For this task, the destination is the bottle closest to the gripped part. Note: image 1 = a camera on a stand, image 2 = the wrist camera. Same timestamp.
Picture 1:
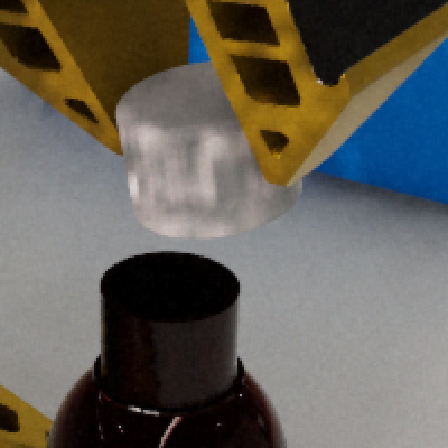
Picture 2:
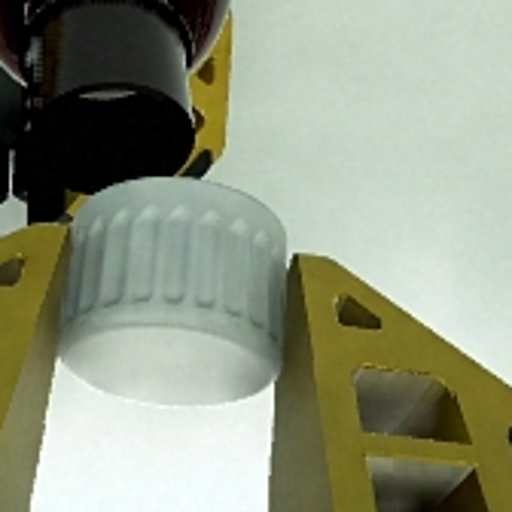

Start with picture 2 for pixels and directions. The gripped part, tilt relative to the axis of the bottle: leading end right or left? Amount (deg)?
10° right

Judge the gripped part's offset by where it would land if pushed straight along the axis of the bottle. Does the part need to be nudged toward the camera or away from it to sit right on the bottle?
Away from it

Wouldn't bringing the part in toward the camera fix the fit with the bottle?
No

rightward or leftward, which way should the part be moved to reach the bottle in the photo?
leftward

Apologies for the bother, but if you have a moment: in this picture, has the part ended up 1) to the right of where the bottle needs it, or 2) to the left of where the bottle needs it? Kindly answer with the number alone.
1

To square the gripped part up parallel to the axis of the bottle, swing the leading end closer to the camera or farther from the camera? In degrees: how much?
5° farther

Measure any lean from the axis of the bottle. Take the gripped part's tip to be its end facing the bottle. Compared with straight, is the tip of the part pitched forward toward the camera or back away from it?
The tip is pitched forward toward the camera.
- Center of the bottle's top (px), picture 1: (170, 285)
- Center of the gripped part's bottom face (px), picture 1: (218, 197)
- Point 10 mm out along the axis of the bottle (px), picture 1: (171, 238)
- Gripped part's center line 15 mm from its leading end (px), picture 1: (204, 119)
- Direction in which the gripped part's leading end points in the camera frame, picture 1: [0.11, 0.82, 0.56]
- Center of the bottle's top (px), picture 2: (111, 143)
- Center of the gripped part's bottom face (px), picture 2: (179, 237)
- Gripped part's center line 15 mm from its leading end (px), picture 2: (170, 335)
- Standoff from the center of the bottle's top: 20.0 mm
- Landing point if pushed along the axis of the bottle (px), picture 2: (167, 130)
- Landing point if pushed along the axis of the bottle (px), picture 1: (215, 295)
